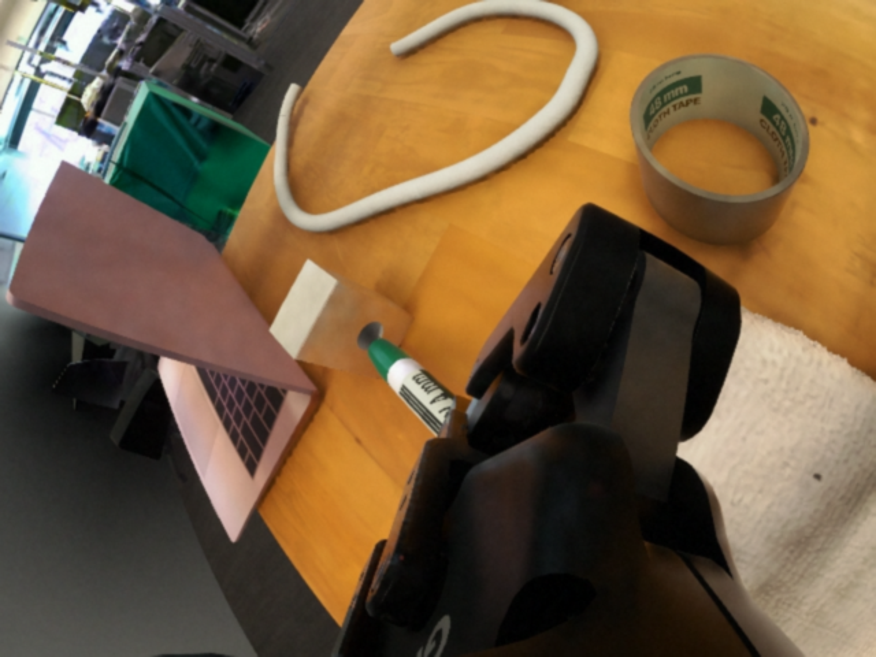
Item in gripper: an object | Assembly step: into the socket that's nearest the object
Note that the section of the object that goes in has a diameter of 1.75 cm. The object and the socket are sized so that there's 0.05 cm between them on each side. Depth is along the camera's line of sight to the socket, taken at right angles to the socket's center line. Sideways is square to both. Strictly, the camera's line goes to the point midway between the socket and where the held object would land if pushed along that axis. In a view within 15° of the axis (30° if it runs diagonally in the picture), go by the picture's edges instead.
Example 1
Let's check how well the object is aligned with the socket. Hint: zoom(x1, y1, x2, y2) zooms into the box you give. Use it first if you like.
zoom(320, 260, 510, 450)
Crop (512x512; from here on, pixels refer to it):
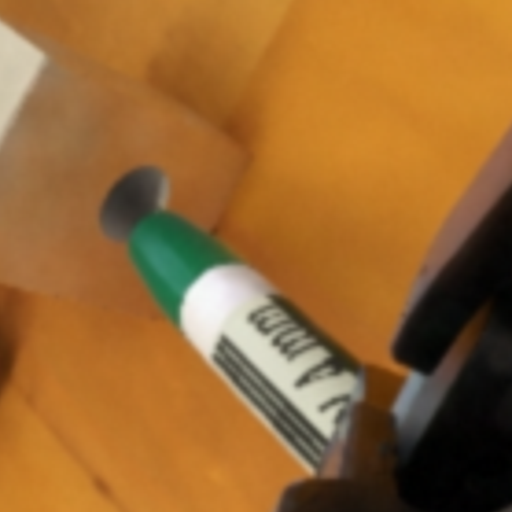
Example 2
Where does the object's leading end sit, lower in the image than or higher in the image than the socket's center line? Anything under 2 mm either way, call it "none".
lower
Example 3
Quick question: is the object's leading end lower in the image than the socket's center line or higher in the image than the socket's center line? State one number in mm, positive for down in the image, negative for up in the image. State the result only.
+2.8
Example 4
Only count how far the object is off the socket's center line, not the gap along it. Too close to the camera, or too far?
Too close.
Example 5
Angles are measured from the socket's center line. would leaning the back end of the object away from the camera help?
yes
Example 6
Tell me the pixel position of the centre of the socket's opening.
(135, 204)
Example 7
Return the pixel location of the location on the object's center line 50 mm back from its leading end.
(263, 352)
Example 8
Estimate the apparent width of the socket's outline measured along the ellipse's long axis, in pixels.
87 px
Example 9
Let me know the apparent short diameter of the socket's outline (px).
56 px
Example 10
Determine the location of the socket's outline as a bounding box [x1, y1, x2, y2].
[99, 165, 169, 242]
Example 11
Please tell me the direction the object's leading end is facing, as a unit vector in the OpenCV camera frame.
[-0.47, -0.33, 0.82]
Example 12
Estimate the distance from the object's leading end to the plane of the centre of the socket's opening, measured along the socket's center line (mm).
12.0 mm
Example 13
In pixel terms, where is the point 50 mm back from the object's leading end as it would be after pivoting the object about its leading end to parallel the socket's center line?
(329, 378)
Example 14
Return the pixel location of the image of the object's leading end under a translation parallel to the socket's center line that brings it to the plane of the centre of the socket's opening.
(122, 211)
